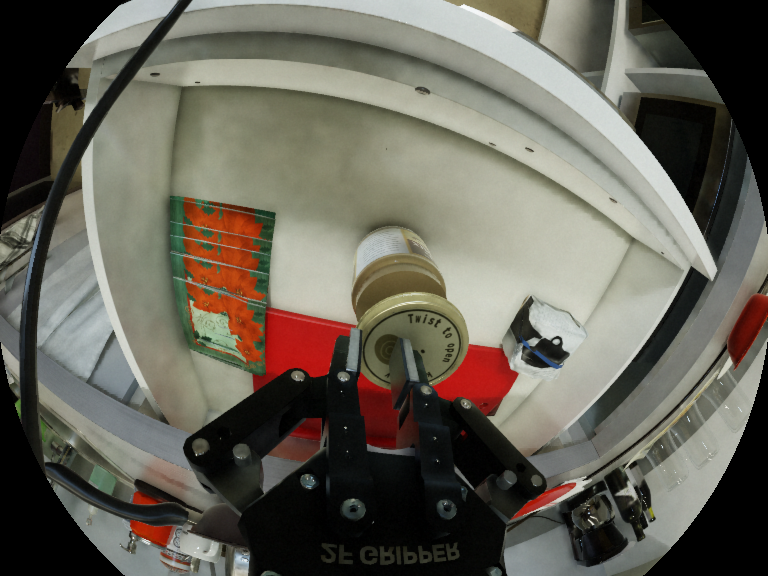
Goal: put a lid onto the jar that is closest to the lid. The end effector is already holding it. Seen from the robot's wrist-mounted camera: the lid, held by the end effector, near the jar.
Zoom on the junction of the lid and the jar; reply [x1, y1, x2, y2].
[330, 230, 500, 400]
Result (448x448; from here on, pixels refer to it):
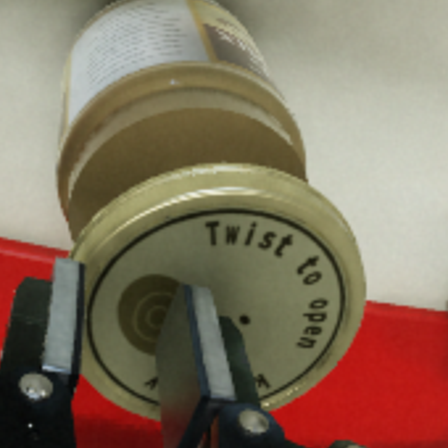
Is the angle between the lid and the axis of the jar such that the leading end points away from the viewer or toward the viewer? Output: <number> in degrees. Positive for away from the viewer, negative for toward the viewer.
6
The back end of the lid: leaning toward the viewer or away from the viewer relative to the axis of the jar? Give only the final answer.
toward
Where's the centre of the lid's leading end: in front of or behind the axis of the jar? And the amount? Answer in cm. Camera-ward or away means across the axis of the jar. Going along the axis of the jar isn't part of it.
behind, 0.3 cm
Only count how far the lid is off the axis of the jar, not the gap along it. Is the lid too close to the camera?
No.
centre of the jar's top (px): (191, 216)
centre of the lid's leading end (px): (213, 299)
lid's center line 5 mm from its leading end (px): (216, 312)
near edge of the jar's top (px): (167, 109)
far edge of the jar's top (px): (209, 303)
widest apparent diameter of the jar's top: 245 px
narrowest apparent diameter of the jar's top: 195 px
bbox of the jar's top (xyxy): [66, 107, 310, 306]
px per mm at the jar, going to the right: 3.7
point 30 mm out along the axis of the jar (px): (207, 291)
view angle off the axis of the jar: 37°
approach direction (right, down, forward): [-0.07, -0.52, 0.85]
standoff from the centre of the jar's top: 3.0 cm
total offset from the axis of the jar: 0.3 cm
